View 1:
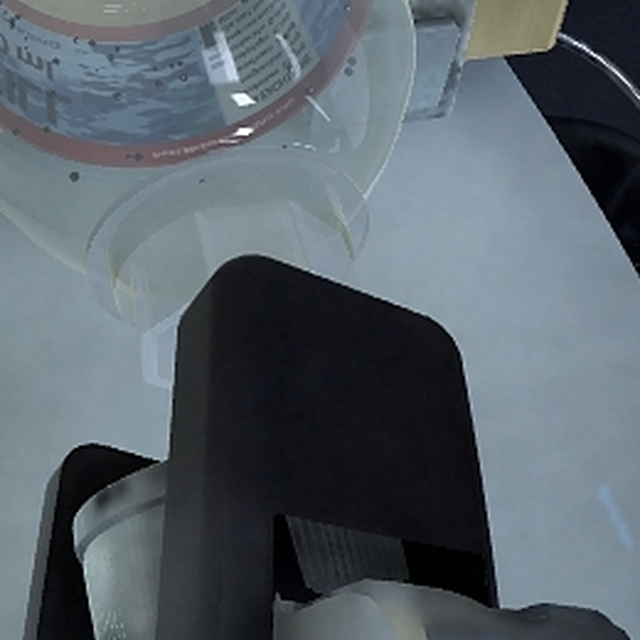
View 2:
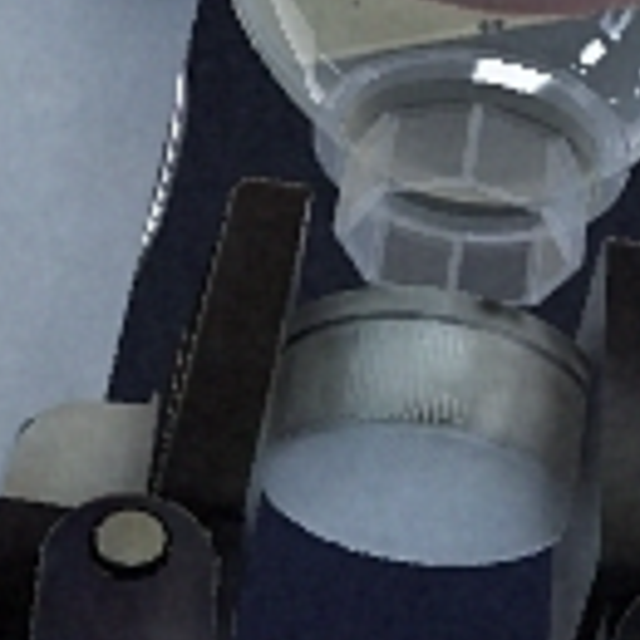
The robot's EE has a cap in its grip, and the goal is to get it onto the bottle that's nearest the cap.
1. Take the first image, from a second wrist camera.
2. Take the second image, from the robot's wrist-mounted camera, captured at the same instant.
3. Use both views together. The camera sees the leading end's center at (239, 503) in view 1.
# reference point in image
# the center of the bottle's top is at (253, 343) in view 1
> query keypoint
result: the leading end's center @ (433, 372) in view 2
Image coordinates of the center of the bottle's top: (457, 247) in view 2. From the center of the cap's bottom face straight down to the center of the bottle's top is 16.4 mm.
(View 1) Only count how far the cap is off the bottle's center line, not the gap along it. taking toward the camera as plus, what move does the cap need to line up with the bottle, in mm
-2 mm
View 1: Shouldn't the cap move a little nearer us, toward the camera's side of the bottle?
No
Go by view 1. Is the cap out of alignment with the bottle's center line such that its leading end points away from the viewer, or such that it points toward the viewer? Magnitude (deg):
0.0°
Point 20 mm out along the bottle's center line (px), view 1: (302, 536)
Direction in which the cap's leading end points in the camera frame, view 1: [-0.17, -0.78, 0.60]
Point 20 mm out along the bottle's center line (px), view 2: (431, 437)
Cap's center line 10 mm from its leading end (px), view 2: (418, 476)
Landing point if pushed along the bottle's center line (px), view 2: (455, 216)
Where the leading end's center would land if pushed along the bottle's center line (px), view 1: (204, 343)
